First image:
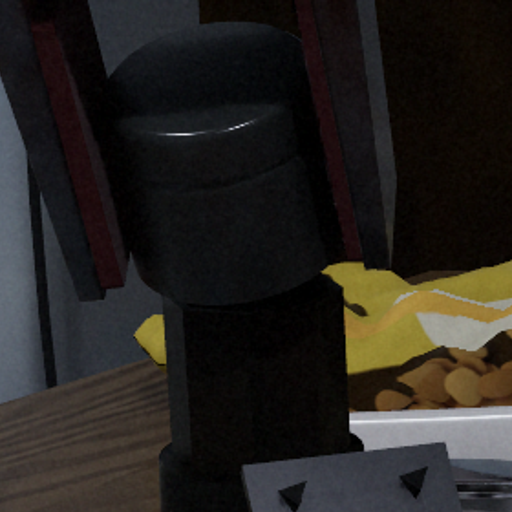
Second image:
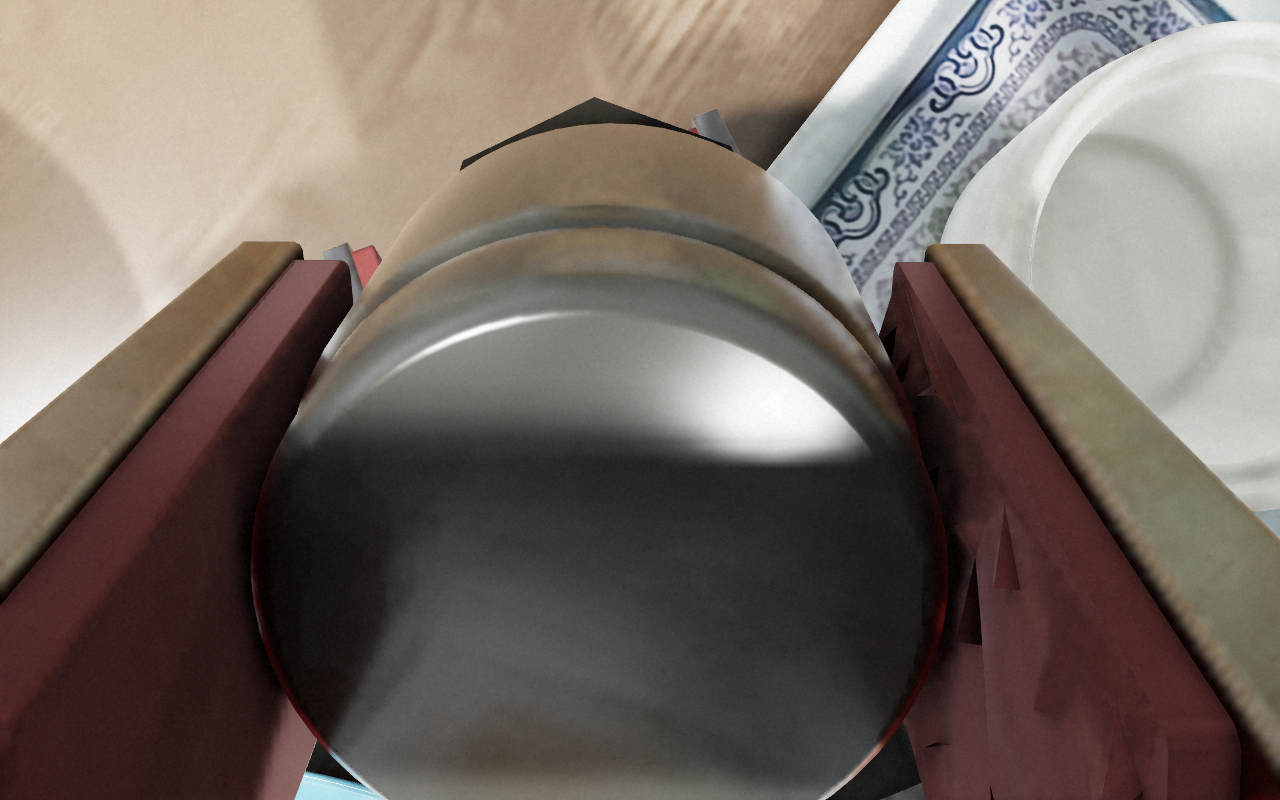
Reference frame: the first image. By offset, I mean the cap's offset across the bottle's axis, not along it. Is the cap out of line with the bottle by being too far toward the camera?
Yes
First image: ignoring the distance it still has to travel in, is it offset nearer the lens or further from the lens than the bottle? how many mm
nearer the lens, 6 mm
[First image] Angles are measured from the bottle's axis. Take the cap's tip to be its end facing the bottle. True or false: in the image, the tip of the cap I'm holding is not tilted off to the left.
True
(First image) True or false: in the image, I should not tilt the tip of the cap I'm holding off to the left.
False
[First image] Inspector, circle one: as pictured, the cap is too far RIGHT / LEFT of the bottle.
Left
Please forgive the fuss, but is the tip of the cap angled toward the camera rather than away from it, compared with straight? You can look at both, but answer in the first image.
No
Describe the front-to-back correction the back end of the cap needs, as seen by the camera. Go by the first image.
Leaning away from the camera
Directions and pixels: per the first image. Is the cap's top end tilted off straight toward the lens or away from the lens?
Toward the lens, 20 degrees.
